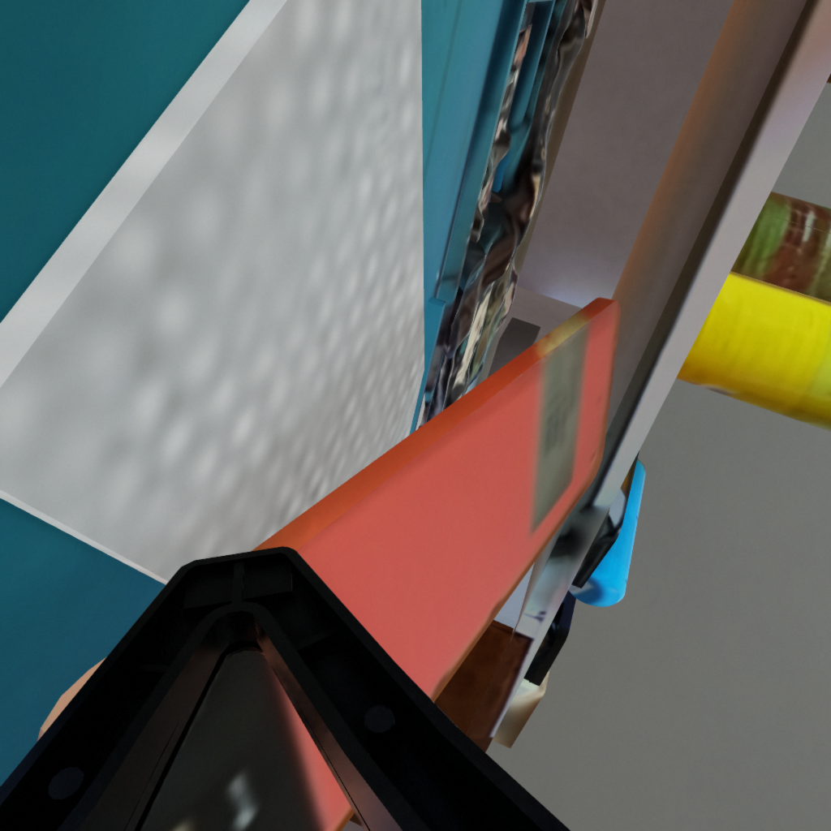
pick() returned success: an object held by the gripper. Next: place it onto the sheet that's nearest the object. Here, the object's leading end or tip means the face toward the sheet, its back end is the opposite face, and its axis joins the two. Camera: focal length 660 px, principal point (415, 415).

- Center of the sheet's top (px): (344, 421)
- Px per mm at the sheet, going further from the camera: 1.2
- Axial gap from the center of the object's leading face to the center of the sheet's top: 0.0310 m
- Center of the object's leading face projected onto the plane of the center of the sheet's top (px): (322, 473)
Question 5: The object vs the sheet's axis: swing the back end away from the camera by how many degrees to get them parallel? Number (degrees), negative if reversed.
+20
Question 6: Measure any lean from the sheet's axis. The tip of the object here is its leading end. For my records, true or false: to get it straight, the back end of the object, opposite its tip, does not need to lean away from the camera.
False
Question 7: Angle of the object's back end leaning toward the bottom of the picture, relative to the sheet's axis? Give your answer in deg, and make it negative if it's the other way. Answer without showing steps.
0
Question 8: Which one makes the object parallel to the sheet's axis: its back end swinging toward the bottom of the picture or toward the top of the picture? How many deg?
0°
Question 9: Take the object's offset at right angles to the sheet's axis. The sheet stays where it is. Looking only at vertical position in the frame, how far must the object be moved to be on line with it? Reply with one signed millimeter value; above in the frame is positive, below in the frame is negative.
+12.4 mm
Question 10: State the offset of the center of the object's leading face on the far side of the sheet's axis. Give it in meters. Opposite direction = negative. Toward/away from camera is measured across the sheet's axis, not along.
-0.0006
